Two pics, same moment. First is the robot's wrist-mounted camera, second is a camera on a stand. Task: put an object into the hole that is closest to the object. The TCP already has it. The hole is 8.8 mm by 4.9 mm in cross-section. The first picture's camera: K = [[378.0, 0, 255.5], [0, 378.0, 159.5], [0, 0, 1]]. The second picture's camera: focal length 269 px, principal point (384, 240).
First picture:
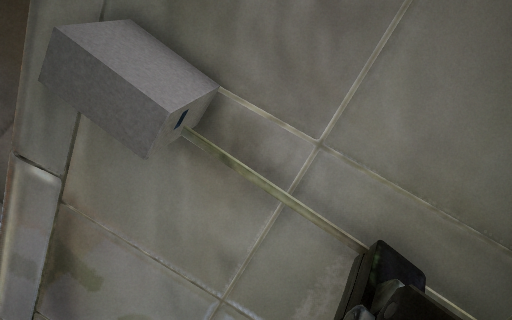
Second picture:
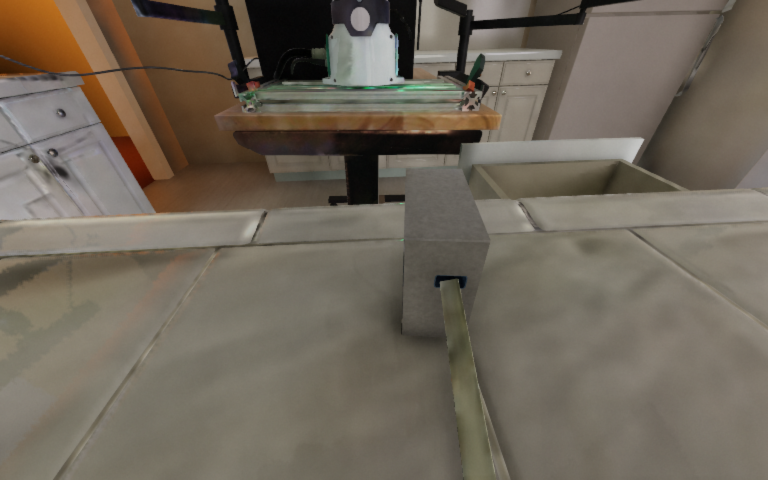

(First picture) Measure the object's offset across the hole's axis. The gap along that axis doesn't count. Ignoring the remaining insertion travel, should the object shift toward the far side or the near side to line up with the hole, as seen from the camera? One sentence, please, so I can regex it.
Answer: It should shift toward the far side.

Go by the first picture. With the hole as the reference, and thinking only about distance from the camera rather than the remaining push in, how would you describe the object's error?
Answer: Closer to the camera than the target

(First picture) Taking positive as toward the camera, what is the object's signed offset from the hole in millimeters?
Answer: +2.4 mm

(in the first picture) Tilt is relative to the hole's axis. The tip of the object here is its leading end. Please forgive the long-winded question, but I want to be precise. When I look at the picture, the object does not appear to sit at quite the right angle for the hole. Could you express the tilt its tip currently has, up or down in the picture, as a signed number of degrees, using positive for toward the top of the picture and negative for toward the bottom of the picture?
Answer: -3°

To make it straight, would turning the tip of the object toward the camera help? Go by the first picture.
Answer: No

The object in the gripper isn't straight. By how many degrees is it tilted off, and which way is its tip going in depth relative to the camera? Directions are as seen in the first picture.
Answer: 4°, tip toward the camera

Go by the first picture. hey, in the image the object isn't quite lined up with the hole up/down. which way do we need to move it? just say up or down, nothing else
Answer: up

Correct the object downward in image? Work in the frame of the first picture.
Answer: No

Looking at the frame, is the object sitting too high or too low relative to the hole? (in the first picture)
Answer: Too low
